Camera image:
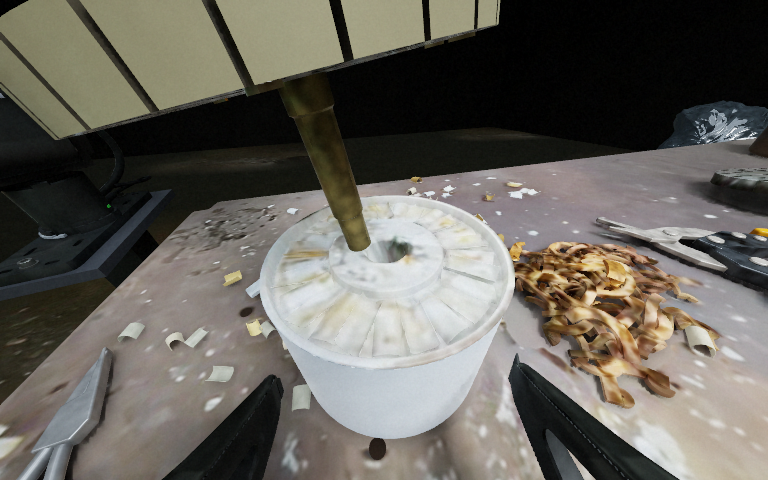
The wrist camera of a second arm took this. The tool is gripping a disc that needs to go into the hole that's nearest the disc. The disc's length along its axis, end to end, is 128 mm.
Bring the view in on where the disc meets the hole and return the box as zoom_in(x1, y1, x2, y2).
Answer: zoom_in(280, 150, 440, 310)
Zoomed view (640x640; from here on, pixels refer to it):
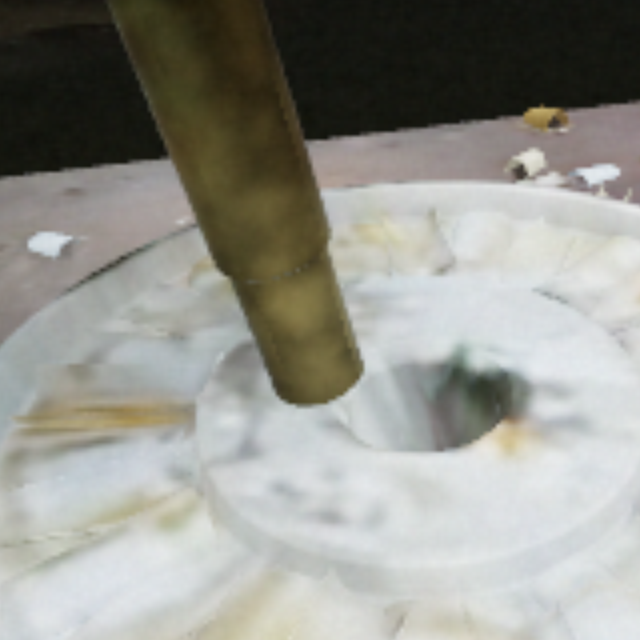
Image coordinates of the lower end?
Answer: [319, 376]
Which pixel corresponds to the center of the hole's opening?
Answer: [421, 391]
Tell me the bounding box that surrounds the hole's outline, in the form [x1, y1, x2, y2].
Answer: [333, 340, 510, 450]
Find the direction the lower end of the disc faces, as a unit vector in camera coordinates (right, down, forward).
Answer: [0.20, 0.76, 0.61]
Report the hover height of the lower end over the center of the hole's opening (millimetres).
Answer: 3.2
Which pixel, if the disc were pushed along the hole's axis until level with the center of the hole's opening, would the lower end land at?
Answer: [321, 394]
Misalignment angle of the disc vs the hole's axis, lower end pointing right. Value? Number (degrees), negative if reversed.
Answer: 10
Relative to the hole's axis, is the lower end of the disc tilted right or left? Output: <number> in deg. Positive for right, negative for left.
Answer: 10
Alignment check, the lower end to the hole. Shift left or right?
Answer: right
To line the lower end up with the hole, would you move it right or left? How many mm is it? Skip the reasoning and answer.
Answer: 14.2 mm right
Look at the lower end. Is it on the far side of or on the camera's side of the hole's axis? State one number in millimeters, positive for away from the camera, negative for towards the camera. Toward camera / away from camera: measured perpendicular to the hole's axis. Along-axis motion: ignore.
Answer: 1.4
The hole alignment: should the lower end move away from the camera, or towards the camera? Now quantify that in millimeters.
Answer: 1.4 mm towards
